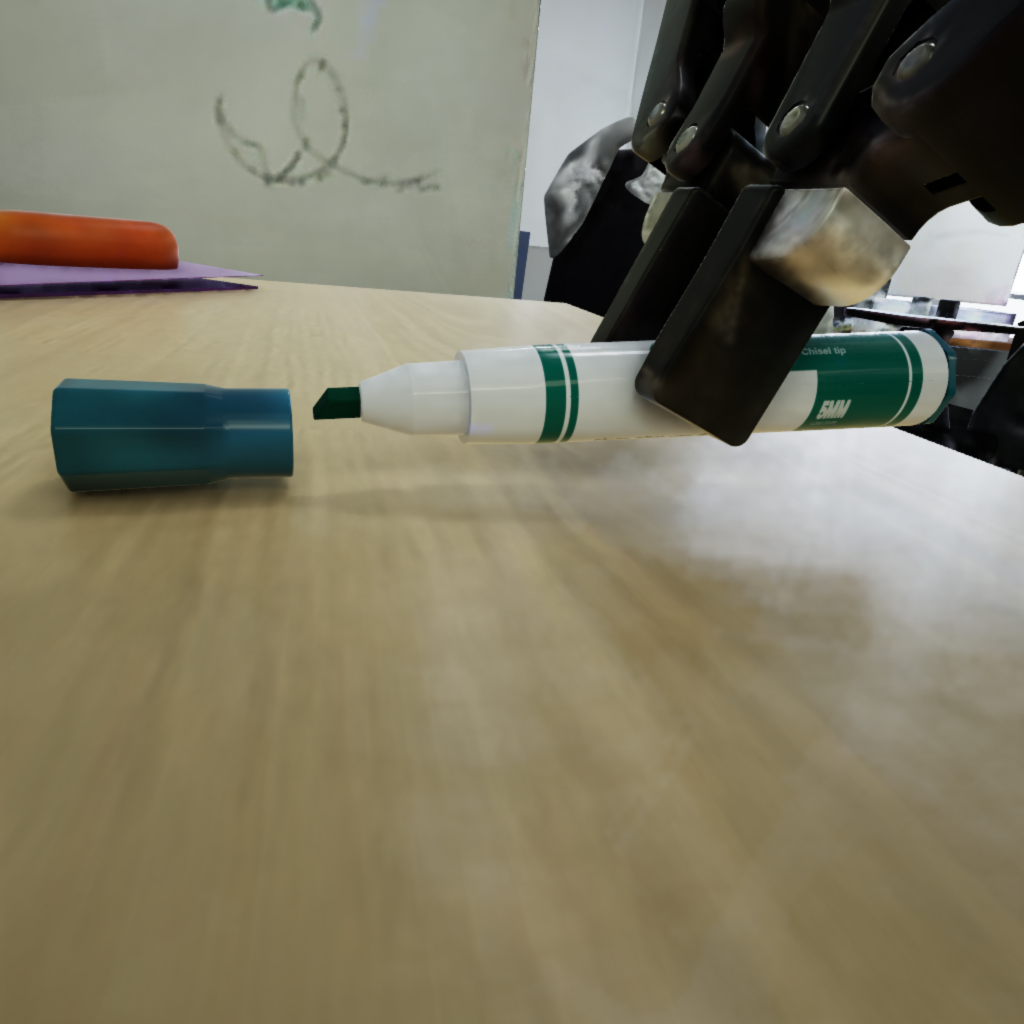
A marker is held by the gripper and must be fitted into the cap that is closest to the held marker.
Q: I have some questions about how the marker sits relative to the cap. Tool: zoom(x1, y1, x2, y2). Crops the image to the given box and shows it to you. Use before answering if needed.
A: zoom(250, 260, 480, 490)
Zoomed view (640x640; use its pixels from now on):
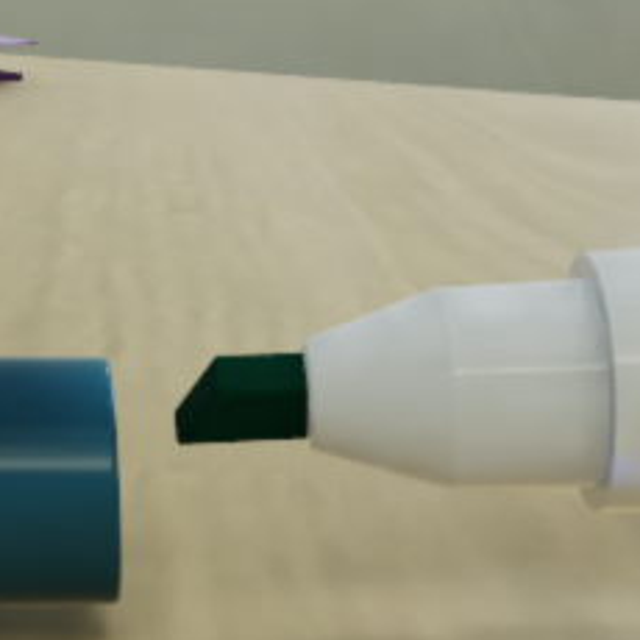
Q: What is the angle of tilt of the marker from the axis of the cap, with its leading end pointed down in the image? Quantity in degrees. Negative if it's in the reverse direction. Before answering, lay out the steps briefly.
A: Leading end at (174, 412)
20 mm back along its center line: (512, 397)
If it were straight, that would be at (509, 411)
The difference has a component of 14.2 px up in the image
At about 16.48 px/mm, that's 14.2 / 16.48 = 0.9 mm
Its tail end leans asin(0.9 / 20) = 3° that way, so its leading end points down in the image
Answer: 3
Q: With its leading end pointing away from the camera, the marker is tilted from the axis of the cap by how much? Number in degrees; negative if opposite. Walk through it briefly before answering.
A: Leading end at (174, 412)
20 mm back along its center line: (512, 397)
If it were straight, that would be at (509, 411)
The difference has a component of 4.2 px toward the camera
At about 3.71 px/mm, that's 4.2 / 3.71 = 1.1 mm
Its tail end leans asin(1.1 / 20) = 3° that way, so its leading end points away from the camera
Answer: 3
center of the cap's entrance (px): (114, 481)
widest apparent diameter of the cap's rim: 217 px
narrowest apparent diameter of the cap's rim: 9 px
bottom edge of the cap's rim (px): (118, 589)
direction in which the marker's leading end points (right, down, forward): [-0.96, 0.08, -0.26]
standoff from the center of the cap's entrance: 3.4 mm
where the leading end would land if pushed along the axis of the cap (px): (113, 412)
